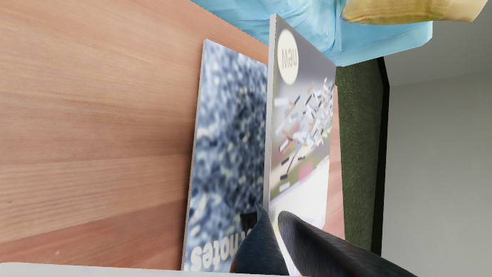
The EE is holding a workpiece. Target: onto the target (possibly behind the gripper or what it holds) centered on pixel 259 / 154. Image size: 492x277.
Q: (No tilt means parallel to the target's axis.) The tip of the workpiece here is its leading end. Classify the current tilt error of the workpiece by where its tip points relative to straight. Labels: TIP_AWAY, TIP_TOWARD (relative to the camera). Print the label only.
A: TIP_TOWARD

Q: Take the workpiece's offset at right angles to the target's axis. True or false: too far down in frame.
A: True

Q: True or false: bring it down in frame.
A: False

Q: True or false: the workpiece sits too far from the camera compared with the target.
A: True

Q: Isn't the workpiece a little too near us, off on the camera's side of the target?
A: No

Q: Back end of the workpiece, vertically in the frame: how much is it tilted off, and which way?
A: 7°, down
